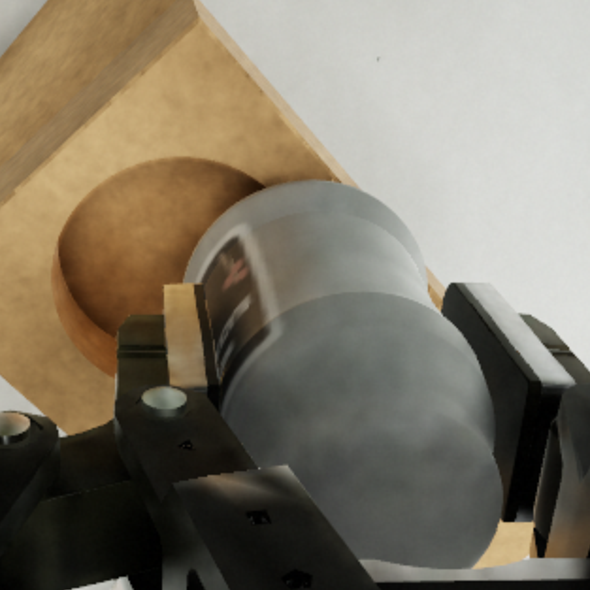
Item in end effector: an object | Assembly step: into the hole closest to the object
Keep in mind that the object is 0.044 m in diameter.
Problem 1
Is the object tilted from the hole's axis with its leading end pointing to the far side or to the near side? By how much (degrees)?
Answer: 0°
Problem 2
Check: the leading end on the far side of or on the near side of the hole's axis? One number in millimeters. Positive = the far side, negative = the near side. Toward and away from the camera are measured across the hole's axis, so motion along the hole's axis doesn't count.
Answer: 6.5
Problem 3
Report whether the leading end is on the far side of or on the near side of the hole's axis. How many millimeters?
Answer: far side, 6.5 mm
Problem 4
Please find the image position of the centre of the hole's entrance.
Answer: (179, 282)
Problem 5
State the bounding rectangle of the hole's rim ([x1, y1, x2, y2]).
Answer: [51, 157, 306, 394]
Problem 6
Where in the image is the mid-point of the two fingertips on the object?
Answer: (318, 339)
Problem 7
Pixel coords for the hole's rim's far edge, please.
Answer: (208, 390)
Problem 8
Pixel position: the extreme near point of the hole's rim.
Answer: (148, 160)
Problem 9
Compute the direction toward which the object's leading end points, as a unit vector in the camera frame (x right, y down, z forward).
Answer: [-0.06, -0.44, 0.89]
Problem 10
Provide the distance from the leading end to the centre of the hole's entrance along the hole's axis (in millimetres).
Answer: 4.4 mm
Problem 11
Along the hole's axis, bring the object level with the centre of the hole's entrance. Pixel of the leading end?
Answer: (299, 287)
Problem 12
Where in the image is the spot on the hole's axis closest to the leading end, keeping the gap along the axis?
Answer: (180, 291)
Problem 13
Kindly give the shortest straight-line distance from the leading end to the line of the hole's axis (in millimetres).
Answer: 22.0 mm
